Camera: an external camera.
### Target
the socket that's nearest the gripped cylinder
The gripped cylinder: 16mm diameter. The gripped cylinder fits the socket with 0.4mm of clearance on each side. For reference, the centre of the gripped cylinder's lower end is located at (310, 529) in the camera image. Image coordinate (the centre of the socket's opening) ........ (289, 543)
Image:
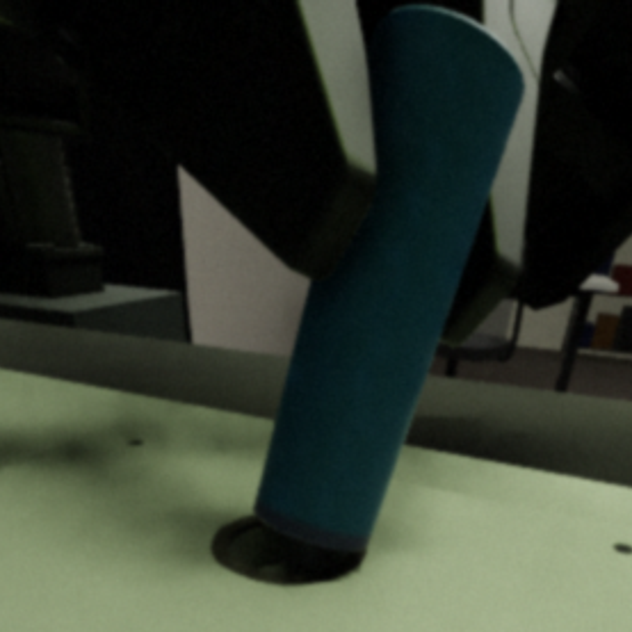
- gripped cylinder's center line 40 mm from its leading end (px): (417, 171)
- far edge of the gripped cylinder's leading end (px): (307, 516)
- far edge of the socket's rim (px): (290, 518)
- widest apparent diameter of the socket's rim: 122 px
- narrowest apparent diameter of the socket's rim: 55 px
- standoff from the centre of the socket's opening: 3.6 mm
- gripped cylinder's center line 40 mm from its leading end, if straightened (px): (323, 123)
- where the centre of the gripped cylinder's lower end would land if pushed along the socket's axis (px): (310, 553)
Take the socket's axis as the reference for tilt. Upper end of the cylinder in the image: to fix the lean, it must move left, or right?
left
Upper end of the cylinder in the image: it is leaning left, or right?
right
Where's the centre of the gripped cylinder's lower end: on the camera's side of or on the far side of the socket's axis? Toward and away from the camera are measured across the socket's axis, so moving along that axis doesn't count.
camera's side
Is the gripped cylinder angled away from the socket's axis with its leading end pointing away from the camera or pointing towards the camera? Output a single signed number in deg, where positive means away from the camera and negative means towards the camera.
-12.3
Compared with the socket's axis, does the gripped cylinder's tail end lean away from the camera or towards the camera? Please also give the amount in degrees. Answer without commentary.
away, 12.3°
